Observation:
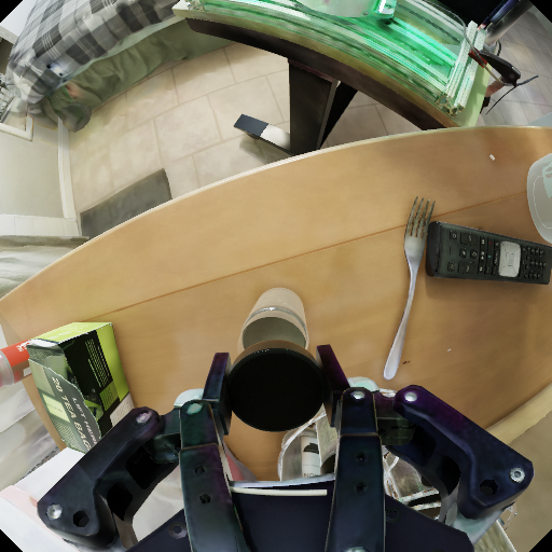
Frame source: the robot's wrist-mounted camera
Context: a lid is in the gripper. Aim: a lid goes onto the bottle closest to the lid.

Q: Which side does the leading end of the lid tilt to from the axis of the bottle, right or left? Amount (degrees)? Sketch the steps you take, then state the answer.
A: Leading end at (275, 382)
10 mm back along its center line: (275, 392)
If it were straight, that would be at (274, 393)
The difference has a component of 1.6 px right
At about 2.22 px/mm, that's 1.6 / 2.22 = 0.7 mm
Its tail end leans asin(0.7 / 10) = 4° that way, so its leading end points left
Answer: 4° left
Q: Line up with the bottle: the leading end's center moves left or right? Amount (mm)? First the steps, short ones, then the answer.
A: Leading end at (275, 382), bottle at (273, 342)
Gap along the axis ≈ 34.8 mm
Pushed straight on, it lands at (279, 353)
Its miss has a component of 7.1 px right
Scale that way ≈ 1.65 px/mm
Offset = 7.1 / 1.65 = 4.3 mm
Answer: 4.3 mm left
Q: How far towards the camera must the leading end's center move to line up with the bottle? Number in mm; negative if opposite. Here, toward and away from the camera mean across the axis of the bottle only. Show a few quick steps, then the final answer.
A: Leading end at (275, 382), bottle at (273, 342)
Gap along the axis ≈ 34.8 mm
Pushed straight on, it lands at (279, 353)
Its miss has a component of 10.2 px away from the camera
Scale that way ≈ 1.5 px/mm
Offset = 10.2 / 1.5 = 6.8 mm
Answer: +6.8
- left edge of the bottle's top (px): (243, 337)
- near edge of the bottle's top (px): (277, 313)
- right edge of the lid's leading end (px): (320, 386)
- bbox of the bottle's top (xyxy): [243, 313, 304, 369]
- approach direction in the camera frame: [0.06, -0.12, 0.99]
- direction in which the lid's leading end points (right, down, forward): [-0.02, -0.08, 1.00]
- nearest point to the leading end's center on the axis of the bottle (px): (268, 369)
